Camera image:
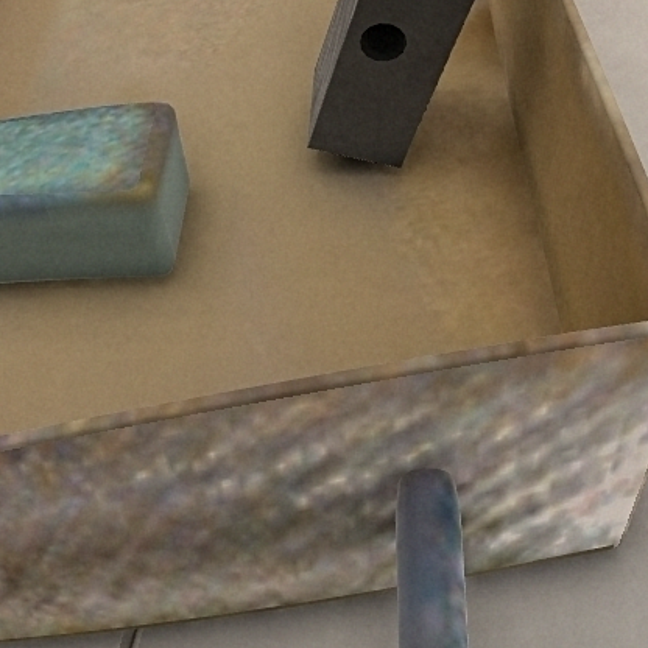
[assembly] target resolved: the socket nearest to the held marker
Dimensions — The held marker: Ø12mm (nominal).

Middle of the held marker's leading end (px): [426, 479]
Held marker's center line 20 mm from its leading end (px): [430, 574]
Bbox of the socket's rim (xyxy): [359, 23, 406, 61]
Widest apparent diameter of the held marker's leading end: 57 px
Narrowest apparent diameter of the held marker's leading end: 31 px
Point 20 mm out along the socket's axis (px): [382, 82]
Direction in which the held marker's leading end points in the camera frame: [-0.06, -0.86, 0.51]
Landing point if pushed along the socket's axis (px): [411, 54]
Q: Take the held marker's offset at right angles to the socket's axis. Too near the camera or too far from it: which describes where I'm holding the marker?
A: Too far from it.
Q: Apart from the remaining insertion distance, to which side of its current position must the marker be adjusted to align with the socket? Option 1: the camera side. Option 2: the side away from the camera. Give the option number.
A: 1
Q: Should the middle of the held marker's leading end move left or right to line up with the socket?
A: Left
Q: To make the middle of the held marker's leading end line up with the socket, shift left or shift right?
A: Left
